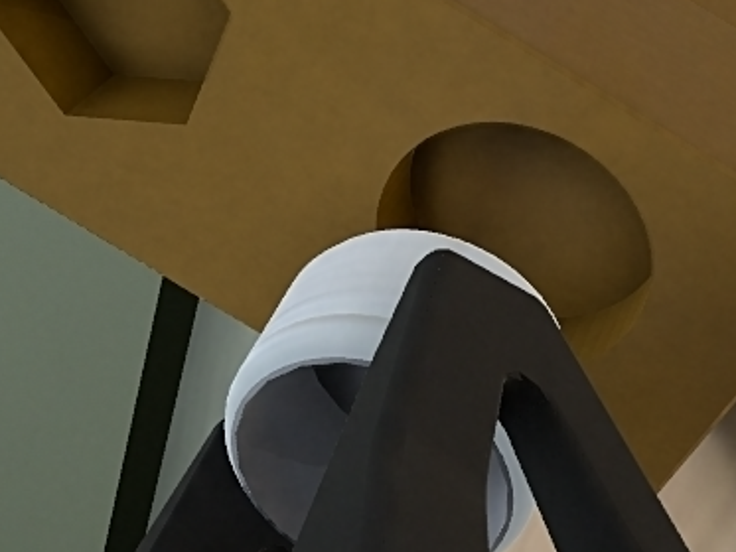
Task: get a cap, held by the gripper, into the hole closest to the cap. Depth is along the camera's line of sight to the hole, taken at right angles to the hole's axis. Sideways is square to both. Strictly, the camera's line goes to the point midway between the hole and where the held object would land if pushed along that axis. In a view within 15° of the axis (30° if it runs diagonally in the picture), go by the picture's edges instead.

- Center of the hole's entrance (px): (510, 253)
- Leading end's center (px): (429, 347)
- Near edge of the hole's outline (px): (572, 143)
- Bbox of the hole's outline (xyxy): [375, 122, 651, 371]
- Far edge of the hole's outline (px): (455, 349)
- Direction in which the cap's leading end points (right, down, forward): [0.26, -0.58, 0.77]
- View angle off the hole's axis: 34°
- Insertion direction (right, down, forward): [0.31, -0.55, 0.78]
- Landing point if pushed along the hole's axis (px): (490, 241)
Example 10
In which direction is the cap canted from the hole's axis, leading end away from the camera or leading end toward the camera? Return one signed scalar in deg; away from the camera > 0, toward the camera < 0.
-1
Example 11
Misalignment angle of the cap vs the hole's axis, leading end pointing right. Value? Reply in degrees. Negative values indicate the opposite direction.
-3
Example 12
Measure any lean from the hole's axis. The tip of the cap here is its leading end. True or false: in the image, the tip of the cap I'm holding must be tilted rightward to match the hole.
True
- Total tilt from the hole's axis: 3°
